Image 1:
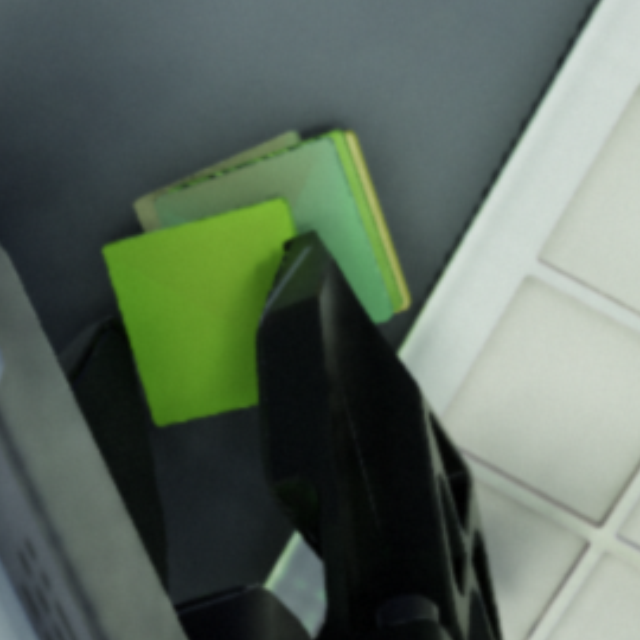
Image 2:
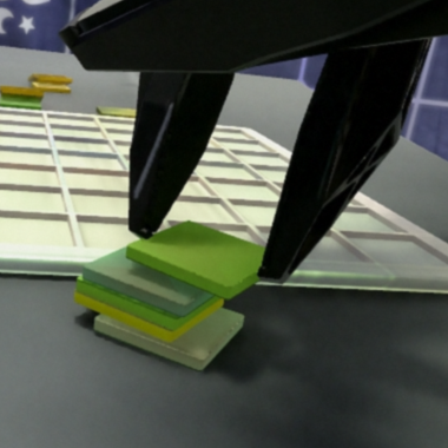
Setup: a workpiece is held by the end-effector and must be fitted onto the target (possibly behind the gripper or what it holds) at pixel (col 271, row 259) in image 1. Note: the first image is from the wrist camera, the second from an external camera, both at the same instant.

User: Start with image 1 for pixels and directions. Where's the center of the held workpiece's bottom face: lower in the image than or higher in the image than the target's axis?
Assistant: Lower
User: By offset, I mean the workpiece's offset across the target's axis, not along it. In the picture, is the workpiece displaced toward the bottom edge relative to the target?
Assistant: Yes
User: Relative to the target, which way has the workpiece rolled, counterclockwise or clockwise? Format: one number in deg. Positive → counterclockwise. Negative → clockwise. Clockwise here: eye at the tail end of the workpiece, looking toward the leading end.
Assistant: -4.2
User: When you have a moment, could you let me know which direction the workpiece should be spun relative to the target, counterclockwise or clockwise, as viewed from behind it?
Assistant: Counterclockwise
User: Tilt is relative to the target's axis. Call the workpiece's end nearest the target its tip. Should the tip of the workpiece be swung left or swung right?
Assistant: It should be swung left.
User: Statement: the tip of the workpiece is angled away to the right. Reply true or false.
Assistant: true
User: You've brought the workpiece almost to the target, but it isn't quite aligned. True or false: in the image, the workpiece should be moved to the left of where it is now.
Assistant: False
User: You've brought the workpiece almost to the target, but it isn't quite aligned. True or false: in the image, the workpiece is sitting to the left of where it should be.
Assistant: True
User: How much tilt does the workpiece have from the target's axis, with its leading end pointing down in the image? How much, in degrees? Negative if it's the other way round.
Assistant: 1.0
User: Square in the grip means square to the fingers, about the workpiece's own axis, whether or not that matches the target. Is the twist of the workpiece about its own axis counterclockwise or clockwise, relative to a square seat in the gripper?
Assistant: Clockwise
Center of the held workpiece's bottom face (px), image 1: (222,311)
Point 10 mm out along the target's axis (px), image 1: (259,273)
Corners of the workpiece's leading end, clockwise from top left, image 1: (107,243), (287,194), (339,380), (161,421)
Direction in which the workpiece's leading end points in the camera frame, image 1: [0.23, -0.21, 0.95]
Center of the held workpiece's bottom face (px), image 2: (204,262)
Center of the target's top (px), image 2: (161,267)
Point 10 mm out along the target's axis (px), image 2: (167,227)
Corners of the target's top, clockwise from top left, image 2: (80,265), (142,238), (238,270), (185,305)
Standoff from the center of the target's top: 2.9 mm
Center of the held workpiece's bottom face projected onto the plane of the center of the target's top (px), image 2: (202,274)
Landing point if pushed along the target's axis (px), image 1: (226,306)
